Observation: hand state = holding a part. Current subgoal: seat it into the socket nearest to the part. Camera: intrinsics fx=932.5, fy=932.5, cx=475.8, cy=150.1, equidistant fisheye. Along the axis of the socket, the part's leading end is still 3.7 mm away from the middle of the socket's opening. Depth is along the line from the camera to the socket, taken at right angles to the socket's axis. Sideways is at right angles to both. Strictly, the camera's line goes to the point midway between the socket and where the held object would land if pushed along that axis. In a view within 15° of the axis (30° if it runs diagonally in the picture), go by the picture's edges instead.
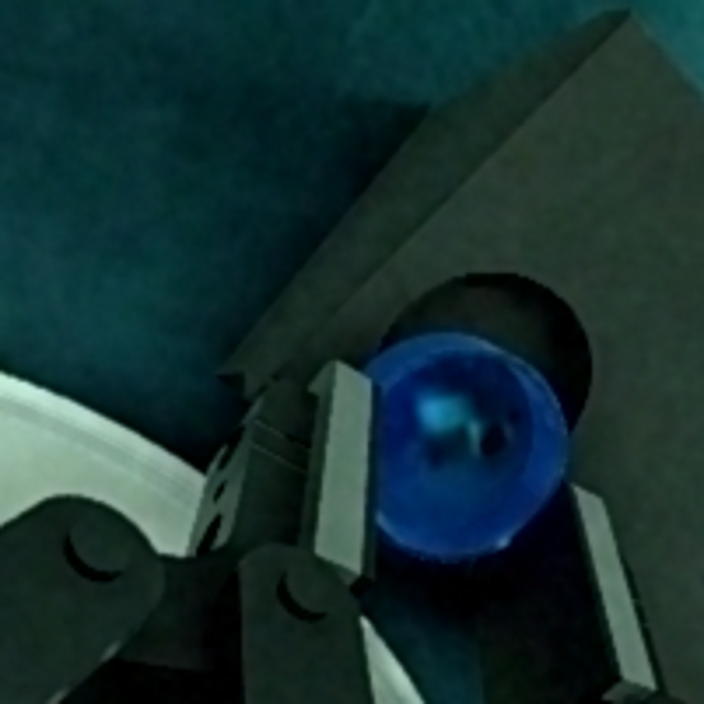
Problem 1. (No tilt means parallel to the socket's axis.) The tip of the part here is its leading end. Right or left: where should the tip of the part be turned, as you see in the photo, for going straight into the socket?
right
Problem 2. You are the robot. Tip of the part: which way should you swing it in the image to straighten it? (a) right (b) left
a
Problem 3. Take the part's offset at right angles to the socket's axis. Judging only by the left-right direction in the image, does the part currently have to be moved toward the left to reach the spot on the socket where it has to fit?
No
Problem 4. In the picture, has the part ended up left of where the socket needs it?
Yes
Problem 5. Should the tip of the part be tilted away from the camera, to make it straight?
No
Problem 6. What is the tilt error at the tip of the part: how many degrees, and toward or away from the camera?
4° away from the camera
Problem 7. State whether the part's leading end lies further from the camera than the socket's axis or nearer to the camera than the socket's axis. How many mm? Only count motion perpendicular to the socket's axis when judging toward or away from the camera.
2 mm further
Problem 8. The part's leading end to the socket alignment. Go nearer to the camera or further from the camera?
nearer
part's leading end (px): (439, 436)
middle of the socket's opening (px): (484, 381)
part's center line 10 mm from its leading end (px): (460, 456)
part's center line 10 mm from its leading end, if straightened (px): (453, 466)
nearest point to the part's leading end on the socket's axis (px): (490, 390)
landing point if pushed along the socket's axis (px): (434, 426)
